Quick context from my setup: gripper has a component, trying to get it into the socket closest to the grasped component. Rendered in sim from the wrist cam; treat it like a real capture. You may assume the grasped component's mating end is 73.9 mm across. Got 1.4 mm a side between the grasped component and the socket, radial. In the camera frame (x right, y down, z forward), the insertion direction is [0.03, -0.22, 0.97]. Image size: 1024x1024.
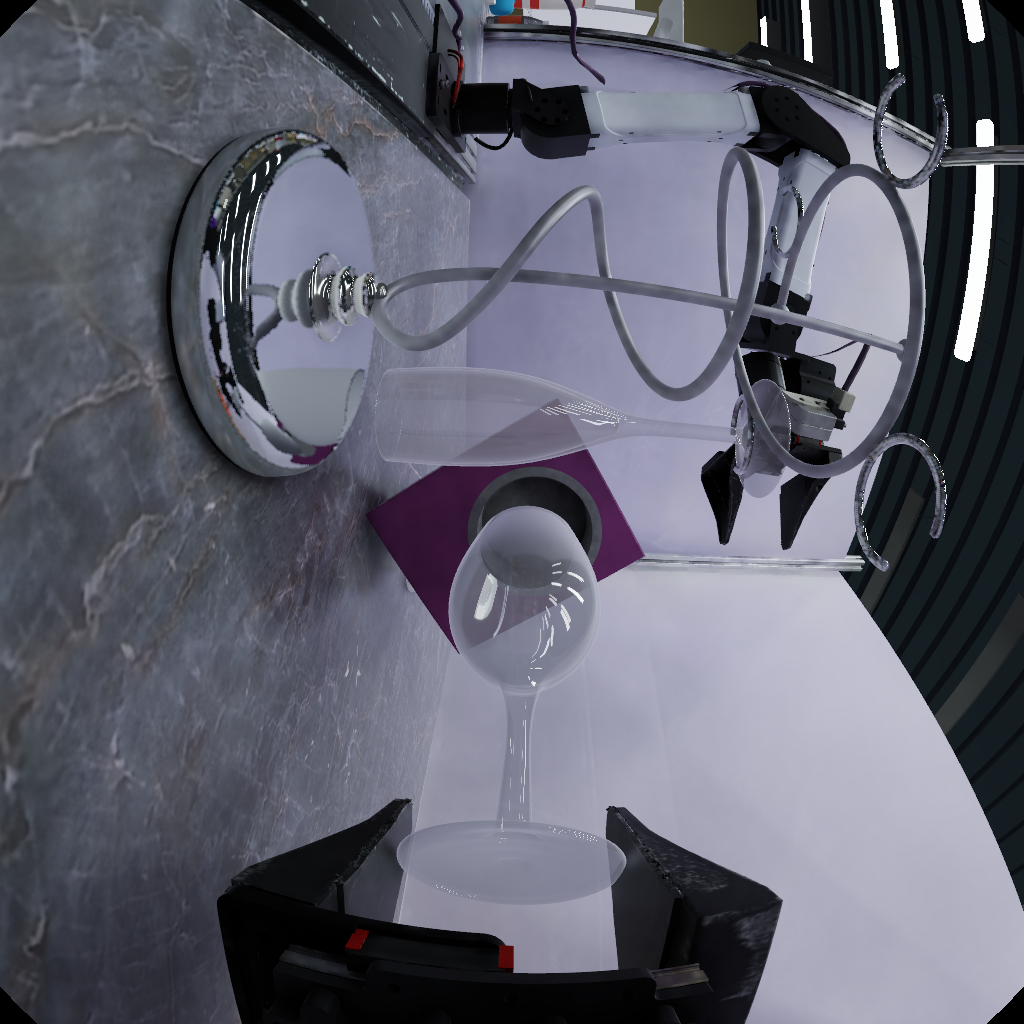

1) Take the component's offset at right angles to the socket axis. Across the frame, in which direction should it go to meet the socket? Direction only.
right
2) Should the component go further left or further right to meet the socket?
right
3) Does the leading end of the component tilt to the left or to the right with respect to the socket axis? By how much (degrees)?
Right, 1°
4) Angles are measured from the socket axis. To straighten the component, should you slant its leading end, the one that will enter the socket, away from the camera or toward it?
away
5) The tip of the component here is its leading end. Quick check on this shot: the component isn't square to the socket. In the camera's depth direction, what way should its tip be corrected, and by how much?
Away from the camera, 14°
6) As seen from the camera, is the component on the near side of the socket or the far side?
far
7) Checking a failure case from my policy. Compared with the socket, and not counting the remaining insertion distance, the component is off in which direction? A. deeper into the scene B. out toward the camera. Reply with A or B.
A
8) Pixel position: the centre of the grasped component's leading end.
(527, 550)
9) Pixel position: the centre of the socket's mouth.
(534, 533)
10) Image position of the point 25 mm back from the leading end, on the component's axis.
(526, 573)
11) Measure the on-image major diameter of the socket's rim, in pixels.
115 px
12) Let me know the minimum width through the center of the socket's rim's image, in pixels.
110 px
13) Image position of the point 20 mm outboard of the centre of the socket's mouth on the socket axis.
(535, 542)
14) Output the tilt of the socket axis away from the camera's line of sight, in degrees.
15°
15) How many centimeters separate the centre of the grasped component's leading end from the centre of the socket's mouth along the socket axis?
Hard to tell at this size: roughly 2.10 to 5.40 cm. A closer look would help.
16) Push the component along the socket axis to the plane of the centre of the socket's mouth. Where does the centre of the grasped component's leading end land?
(527, 538)
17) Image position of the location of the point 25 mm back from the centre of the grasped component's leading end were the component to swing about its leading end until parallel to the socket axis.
(527, 563)
